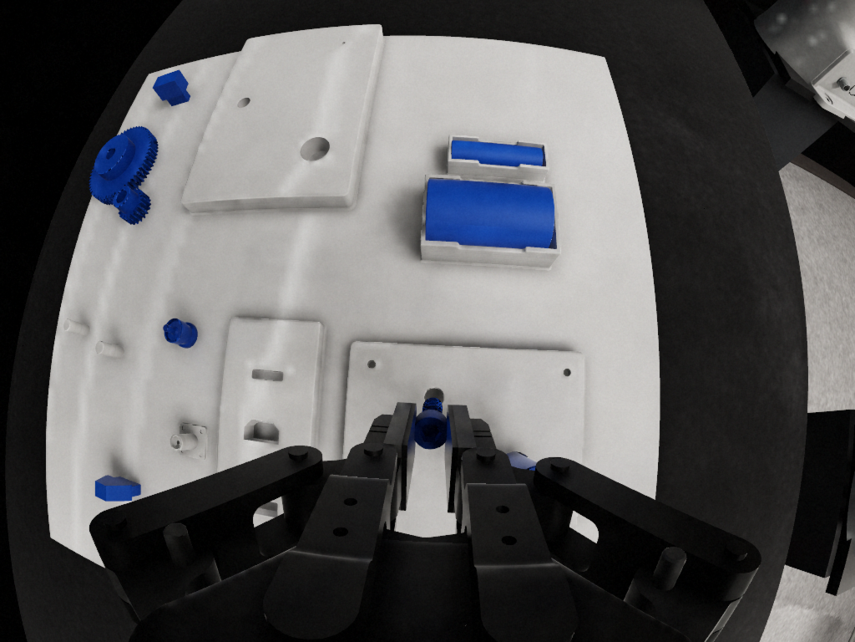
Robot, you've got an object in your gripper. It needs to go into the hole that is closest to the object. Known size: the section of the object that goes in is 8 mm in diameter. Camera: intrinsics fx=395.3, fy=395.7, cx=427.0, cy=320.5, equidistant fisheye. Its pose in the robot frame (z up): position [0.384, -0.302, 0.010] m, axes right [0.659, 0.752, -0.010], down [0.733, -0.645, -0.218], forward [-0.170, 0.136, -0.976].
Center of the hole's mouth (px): [434, 397]
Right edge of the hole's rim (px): [444, 397]
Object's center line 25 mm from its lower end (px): [430, 430]
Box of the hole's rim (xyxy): [423, 387, 444, 407]
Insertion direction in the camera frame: [0.01, 0.22, 0.98]
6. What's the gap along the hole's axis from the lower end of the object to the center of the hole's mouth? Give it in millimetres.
Unclear when looking along the axis: roughly 9 to 28 mm. A side view would help.
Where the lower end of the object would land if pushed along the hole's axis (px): [432, 406]
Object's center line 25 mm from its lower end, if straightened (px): [432, 406]
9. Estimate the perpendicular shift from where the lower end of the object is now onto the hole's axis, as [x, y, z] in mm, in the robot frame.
[-2.8, 3.3, 0.0]
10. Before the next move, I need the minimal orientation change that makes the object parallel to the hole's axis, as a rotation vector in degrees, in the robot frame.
[-15, -14, 0]
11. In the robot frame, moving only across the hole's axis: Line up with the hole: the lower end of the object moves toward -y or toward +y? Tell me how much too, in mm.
+y, 3.3 mm
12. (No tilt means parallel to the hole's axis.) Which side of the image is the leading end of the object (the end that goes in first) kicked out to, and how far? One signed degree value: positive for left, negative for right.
-2°
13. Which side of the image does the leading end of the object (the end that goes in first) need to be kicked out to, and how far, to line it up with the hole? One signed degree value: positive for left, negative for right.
2°
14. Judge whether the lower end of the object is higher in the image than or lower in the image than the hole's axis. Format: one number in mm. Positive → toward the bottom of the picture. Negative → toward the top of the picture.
4.2
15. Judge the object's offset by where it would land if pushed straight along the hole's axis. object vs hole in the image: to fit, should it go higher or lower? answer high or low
high
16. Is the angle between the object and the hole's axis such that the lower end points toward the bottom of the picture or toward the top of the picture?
Up
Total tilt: 20°
